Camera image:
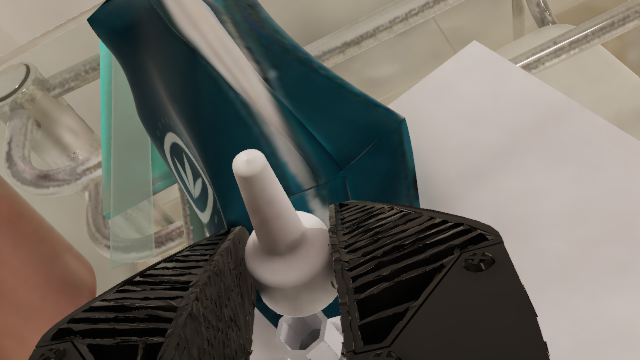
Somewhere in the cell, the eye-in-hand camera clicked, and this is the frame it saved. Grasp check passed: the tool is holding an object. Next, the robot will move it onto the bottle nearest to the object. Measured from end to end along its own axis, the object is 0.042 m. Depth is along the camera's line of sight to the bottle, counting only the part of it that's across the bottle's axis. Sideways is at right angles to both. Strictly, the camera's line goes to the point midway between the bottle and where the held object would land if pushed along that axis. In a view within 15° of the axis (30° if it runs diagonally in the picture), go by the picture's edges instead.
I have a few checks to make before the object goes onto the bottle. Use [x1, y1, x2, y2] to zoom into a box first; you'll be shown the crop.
[130, 20, 470, 360]
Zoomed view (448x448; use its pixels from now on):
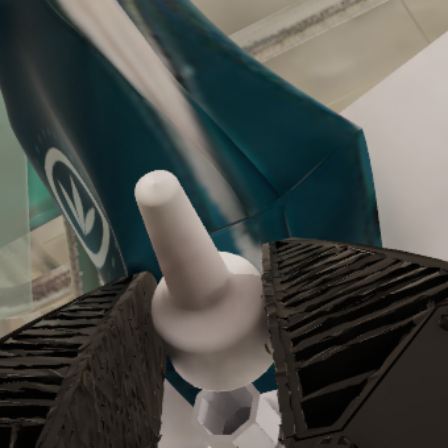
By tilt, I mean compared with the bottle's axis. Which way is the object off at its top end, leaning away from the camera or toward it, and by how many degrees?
Toward the camera, 6°
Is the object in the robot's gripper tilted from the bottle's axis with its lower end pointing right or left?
left
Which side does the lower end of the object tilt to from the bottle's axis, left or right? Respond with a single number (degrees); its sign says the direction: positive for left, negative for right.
+8
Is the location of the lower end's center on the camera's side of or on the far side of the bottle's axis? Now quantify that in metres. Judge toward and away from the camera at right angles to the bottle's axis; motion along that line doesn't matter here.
camera's side, 0.0079 m
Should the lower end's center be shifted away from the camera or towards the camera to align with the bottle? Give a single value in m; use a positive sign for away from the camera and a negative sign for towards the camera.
+0.0079
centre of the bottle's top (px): (225, 408)
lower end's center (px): (226, 342)
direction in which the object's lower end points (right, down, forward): [0.21, 0.61, 0.76]
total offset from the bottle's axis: 0.0112 m
